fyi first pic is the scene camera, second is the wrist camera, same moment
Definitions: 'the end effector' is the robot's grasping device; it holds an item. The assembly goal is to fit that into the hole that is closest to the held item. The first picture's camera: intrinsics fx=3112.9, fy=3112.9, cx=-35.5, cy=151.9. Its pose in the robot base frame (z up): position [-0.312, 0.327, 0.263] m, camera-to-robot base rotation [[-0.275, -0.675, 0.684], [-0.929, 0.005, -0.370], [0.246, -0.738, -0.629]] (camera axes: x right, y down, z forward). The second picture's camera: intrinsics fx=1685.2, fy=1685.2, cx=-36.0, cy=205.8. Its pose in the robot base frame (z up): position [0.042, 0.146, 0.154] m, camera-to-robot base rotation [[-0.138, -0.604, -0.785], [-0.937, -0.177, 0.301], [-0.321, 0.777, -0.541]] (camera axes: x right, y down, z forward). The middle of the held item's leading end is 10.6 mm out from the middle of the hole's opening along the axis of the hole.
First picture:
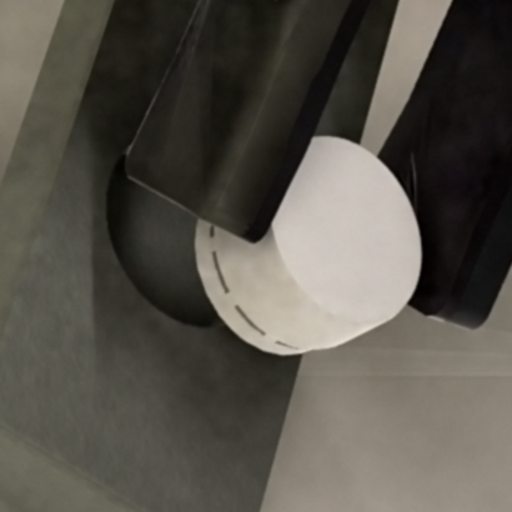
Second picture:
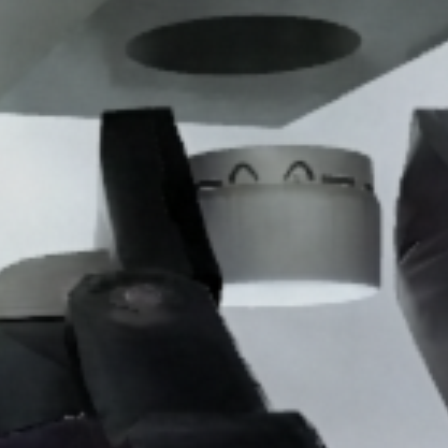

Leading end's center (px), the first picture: (268, 264)
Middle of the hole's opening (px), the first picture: (189, 228)
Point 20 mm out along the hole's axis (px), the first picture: (300, 172)
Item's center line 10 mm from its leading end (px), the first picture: (327, 238)
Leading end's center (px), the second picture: (268, 164)
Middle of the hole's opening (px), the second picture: (241, 47)
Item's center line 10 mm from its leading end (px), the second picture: (271, 261)
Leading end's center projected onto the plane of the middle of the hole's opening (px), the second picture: (265, 64)
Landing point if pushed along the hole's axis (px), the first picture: (210, 292)
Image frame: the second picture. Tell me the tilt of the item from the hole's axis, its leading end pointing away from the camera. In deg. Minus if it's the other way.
0
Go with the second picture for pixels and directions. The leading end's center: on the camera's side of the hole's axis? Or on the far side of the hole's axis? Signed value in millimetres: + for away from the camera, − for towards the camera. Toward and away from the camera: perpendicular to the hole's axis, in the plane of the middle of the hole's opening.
7.2
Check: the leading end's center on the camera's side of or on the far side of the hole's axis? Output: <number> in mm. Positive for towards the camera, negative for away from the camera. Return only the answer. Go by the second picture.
-7.2
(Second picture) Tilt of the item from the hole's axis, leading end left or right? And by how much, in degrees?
0°
